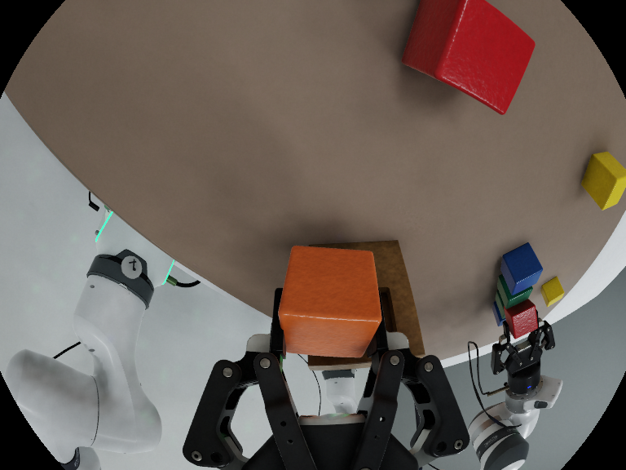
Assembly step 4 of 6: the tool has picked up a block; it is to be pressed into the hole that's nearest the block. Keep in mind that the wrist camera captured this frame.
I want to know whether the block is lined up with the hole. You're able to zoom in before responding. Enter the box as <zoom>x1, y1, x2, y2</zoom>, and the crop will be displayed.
<zoom>240, 220, 470, 450</zoom>
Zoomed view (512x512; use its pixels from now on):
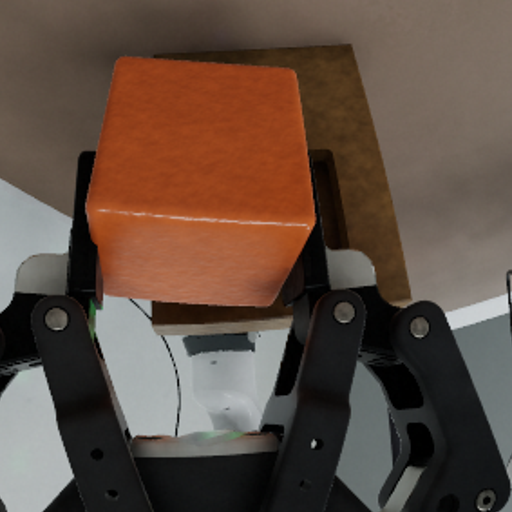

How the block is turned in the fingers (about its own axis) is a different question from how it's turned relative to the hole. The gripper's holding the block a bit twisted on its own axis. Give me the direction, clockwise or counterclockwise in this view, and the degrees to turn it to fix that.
Counterclockwise, 5°

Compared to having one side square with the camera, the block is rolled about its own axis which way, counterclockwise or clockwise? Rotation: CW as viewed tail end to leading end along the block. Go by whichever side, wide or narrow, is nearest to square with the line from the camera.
counterclockwise

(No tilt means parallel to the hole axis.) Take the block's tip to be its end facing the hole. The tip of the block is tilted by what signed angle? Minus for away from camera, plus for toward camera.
+10°

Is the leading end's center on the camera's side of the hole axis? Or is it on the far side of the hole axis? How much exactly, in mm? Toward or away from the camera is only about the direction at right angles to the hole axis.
21 mm to the camera's side

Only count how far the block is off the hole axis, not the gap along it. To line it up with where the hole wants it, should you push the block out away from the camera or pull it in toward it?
Push out

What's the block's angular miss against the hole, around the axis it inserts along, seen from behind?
5 degrees clockwise

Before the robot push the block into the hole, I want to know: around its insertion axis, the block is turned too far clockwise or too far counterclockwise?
Too far clockwise

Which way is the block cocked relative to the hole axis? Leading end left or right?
left
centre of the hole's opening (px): (276, 213)
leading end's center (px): (191, 231)
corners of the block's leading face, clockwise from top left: (122, 162), (266, 172), (272, 308), (100, 297)
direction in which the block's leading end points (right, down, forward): [-0.03, 0.77, 0.63]
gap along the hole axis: 27 mm
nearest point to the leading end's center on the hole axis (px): (285, 182)
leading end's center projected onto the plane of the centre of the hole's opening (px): (192, 257)
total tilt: 11°
